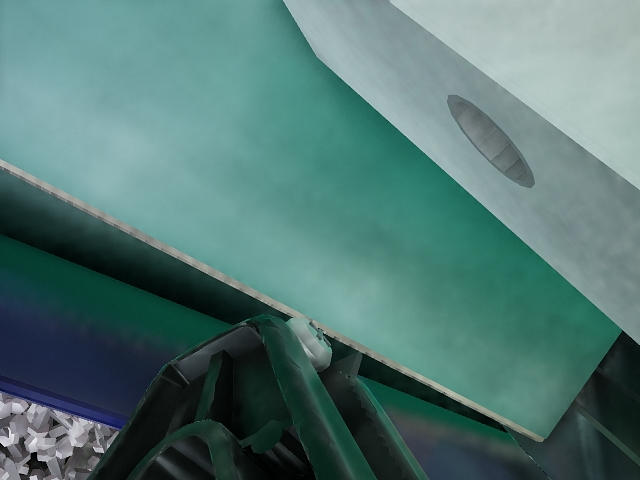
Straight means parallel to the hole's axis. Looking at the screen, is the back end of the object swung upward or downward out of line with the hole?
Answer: upward
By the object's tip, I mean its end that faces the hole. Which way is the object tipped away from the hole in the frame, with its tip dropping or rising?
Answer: dropping
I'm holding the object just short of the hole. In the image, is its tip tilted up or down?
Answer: Down
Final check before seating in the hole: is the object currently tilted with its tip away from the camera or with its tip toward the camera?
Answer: It is tilted with its tip 4.8° toward the camera.
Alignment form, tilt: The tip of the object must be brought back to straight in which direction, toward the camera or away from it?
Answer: The tip must be brought back 4.8° away from the camera.
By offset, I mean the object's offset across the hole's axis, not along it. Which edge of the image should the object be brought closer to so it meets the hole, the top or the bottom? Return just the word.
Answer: top
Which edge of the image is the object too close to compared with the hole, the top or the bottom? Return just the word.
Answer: bottom
